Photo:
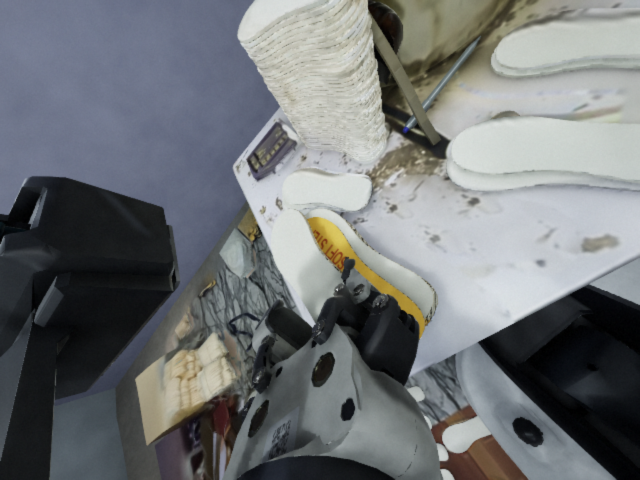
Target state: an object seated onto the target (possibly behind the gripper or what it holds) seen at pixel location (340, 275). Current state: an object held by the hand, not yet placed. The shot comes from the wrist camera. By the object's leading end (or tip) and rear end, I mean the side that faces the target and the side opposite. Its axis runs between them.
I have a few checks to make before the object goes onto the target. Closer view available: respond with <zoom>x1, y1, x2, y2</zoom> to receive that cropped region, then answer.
<zoom>130, 90, 480, 440</zoom>
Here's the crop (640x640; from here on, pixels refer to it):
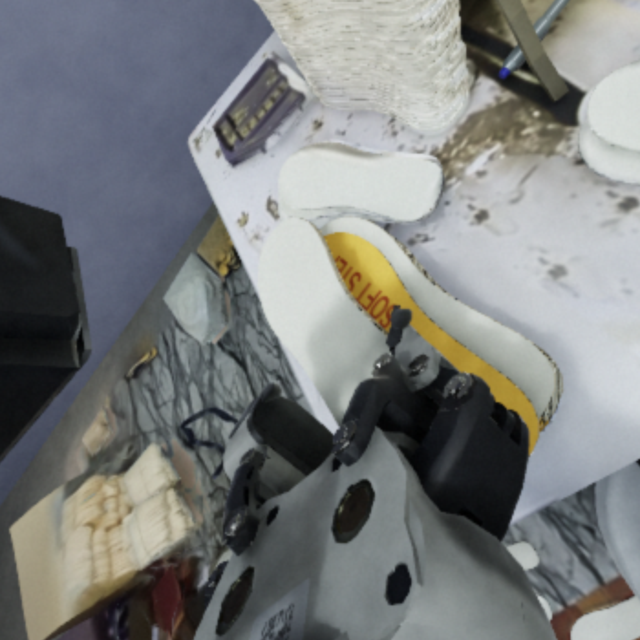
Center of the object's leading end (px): (319, 321)
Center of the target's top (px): (385, 339)
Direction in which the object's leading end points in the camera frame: [0.72, 0.21, 0.66]

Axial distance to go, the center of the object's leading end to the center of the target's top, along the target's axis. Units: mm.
Hard to tell at this size: about 13 to 37 mm. A closer look would settle it.
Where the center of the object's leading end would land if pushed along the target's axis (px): (346, 326)

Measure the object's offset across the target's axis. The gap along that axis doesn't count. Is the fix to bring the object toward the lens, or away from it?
Toward the lens, 30.5 mm.

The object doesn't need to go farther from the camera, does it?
No, it doesn't.

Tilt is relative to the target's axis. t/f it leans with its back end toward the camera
false

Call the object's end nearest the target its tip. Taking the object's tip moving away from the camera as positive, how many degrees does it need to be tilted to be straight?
16°
